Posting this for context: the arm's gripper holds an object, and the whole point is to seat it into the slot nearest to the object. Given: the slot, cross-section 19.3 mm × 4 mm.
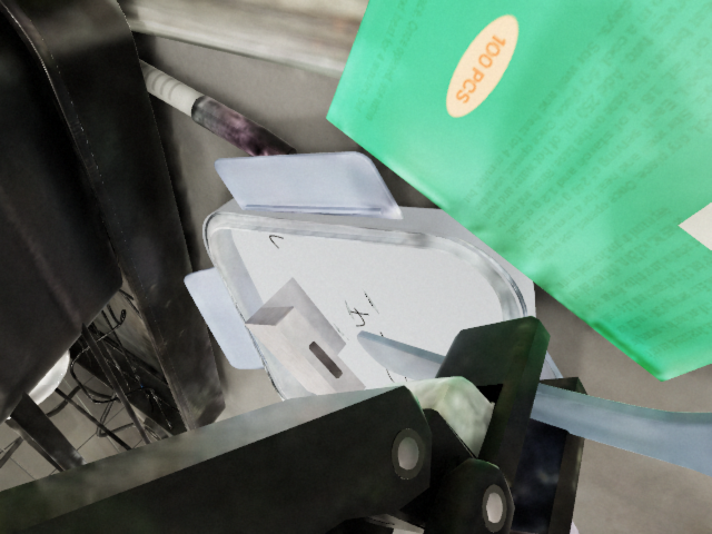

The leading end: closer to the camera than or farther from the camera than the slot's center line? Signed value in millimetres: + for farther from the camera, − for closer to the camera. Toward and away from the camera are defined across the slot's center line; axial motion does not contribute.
0.4
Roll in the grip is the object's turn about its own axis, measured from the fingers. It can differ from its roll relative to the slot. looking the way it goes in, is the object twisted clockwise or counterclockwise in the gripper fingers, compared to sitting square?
counterclockwise
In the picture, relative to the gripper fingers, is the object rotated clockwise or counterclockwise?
It's rotated counterclockwise.
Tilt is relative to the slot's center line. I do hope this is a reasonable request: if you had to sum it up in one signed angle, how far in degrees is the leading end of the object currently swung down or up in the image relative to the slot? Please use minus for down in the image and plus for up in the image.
+4°
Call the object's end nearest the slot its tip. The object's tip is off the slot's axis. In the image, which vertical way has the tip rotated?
Up
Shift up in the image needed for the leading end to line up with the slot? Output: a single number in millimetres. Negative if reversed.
-7.1
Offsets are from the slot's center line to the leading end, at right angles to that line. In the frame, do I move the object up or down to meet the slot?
down
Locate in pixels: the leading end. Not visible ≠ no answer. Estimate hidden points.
(366, 347)
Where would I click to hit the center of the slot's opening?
(325, 360)
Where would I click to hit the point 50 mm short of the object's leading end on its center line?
(459, 374)
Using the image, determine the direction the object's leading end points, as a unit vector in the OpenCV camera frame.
[-0.45, 0.02, 0.89]
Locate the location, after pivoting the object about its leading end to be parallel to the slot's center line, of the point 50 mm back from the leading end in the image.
(460, 359)
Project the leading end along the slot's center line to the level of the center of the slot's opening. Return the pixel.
(329, 343)
